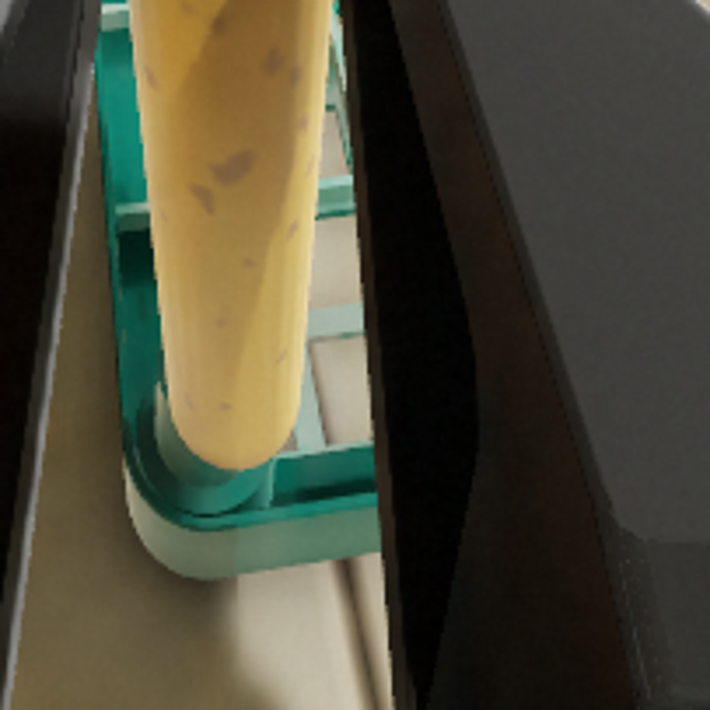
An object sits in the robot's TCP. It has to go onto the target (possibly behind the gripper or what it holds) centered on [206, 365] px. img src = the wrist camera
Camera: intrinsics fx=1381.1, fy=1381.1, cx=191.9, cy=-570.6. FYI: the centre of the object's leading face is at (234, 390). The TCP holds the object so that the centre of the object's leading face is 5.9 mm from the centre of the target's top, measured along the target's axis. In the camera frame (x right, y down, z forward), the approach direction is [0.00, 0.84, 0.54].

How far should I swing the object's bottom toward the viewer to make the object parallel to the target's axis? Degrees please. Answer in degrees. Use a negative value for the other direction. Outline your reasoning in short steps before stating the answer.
If it were straight, the object would be seen about 23° from end-on
It's seen about 16° from end-on
Its top leans 23 - 16 = 7° toward the viewer, so its bottom points away from the viewer
Answer: 7
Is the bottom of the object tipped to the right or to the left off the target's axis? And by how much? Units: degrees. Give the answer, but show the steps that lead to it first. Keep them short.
Bottom at (234, 390)
50 mm back along its center line: (232, 260)
If it were straight, that would be at (240, 211)
The difference has a component of 6.5 px to the left
At about 7.81 px/mm, that's 6.5 / 7.81 = 0.8 mm
Its top leans asin(0.8 / 50) = 1° that way, so its bottom points to the right
Answer: 1° right
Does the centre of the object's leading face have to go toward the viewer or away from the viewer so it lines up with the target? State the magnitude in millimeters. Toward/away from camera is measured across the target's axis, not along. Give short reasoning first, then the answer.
Bottom at (234, 390), target at (206, 365)
Gap along the axis ≈ 5.9 mm
Pushed straight on, it lands at (233, 408)
Its miss has a component of 42.1 px toward the viewer
Scale that way ≈ 7.31 px/mm
Offset = 42.1 / 7.31 = 5.8 mm
Answer: 5.8 mm away
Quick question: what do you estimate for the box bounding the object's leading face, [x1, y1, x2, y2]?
[168, 316, 299, 470]
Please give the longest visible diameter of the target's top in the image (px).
111
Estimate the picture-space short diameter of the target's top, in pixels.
100
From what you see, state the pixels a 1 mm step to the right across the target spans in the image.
6.4
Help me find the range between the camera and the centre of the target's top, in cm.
25.9 cm
